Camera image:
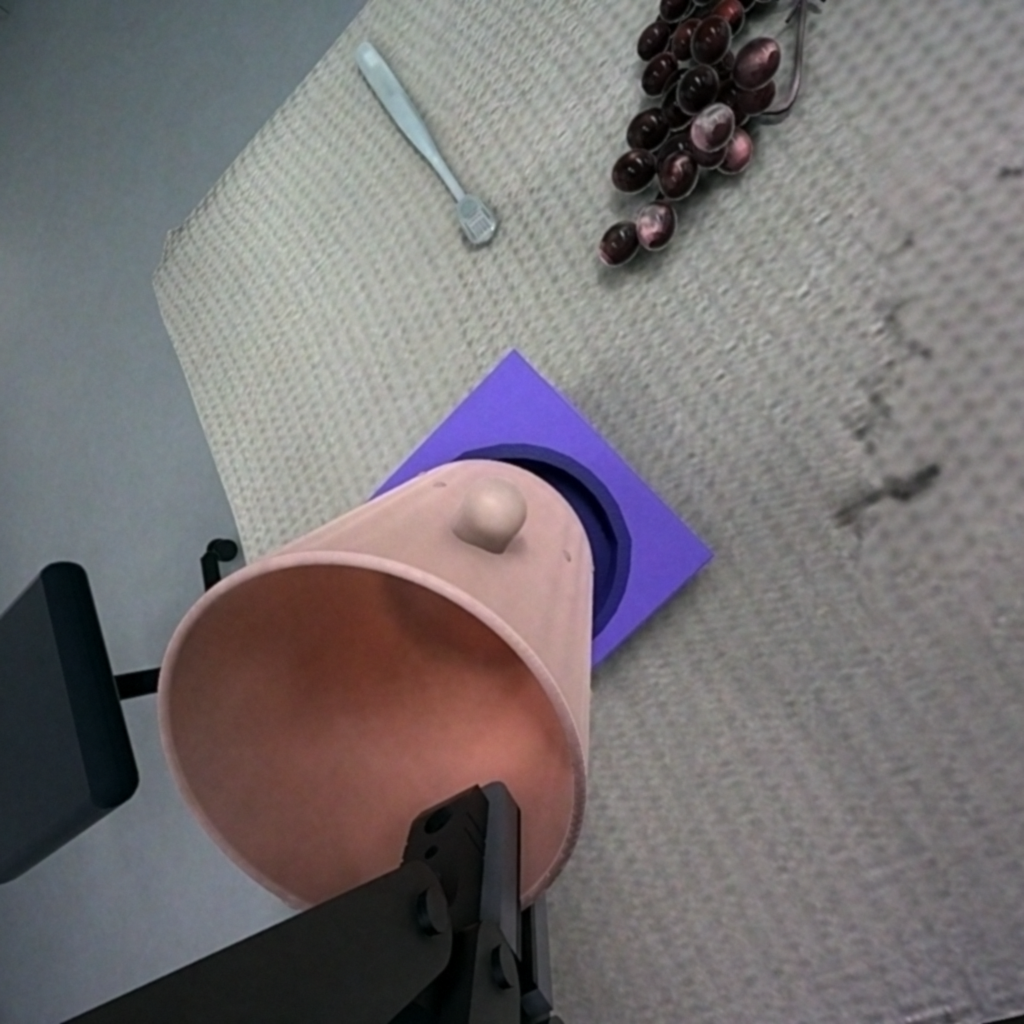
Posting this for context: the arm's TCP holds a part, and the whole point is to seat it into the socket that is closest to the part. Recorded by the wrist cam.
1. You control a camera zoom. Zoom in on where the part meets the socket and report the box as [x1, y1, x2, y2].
[160, 330, 770, 940]
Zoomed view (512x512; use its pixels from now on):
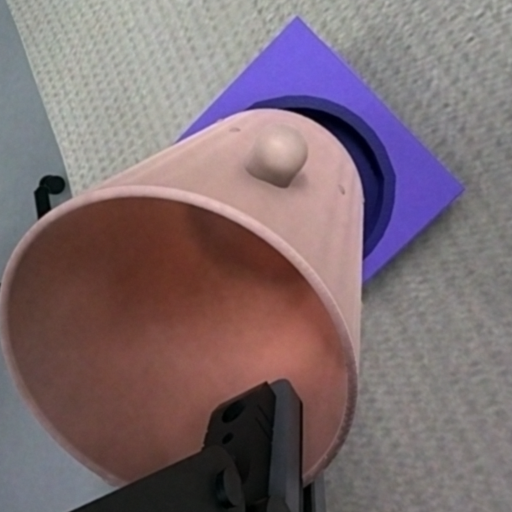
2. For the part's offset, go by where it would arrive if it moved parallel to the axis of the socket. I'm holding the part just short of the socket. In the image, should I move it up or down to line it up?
down
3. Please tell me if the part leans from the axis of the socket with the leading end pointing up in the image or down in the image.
Up
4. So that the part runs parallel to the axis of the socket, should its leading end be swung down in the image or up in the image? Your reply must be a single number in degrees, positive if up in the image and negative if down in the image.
-7
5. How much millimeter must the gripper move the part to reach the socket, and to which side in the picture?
11 mm to the right
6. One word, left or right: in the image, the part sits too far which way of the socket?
left
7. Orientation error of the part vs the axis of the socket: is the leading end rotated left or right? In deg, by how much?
11° right
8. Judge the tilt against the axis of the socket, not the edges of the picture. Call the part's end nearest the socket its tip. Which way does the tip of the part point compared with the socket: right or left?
Right
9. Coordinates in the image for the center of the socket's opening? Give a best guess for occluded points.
x=298, y=192
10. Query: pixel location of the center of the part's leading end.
x=271, y=197
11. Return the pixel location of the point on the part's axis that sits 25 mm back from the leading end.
x=256, y=222
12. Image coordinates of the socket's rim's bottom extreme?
x=298, y=275
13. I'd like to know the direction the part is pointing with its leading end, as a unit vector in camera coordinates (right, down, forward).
[0.18, -0.27, 0.95]
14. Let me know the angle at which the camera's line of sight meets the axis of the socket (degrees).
14
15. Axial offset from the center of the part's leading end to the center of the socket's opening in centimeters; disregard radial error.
Unclear from nearly end-on: roughly 2 to 4.2 cm. A side view would help.
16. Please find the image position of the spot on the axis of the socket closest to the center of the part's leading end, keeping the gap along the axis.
x=299, y=206
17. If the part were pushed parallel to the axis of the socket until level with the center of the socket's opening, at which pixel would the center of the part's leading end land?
x=273, y=184
